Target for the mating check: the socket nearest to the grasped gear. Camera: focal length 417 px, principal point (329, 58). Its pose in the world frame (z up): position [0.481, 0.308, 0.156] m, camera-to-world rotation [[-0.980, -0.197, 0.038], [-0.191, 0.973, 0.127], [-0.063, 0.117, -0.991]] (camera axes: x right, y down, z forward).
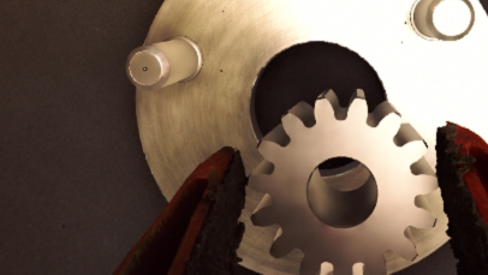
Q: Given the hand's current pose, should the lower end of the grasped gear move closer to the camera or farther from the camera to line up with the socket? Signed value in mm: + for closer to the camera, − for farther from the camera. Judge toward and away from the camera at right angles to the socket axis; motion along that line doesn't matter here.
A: 3.7
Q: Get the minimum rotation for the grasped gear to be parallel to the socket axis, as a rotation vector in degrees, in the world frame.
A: [-7, -1, 0]
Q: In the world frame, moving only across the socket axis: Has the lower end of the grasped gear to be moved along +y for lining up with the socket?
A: No
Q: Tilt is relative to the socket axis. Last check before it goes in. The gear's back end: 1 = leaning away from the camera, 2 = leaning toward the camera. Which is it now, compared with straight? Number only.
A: 2
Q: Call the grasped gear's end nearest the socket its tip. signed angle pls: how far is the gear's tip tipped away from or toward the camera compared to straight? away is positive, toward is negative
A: +7°
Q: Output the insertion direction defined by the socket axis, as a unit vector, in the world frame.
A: [0.00, 0.00, -1.00]
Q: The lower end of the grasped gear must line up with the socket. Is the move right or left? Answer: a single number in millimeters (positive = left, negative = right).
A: 11.7
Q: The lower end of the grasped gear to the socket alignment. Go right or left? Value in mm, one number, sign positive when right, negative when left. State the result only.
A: -11.7
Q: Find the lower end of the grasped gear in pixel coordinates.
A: (344, 163)
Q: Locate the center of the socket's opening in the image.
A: (317, 110)
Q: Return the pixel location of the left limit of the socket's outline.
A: (250, 96)
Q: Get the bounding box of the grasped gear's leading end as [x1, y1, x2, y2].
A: [270, 88, 421, 239]
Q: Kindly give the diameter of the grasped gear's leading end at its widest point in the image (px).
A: 153
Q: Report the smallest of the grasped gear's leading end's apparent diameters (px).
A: 149
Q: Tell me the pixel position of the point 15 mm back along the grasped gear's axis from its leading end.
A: (343, 179)
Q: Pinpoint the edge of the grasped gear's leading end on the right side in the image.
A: (420, 180)
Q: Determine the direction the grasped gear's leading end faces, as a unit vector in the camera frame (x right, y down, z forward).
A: [0.06, 0.00, 1.00]
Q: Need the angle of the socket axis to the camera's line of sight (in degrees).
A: 15
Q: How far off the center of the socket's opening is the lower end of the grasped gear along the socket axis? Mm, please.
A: Can't tell exactly from nearly end-on: about 27 to 44 mm. A side view would help.
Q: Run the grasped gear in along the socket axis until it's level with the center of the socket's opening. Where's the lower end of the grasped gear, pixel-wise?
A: (347, 127)
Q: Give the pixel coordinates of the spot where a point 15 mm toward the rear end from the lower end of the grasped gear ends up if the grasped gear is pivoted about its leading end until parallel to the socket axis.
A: (343, 186)
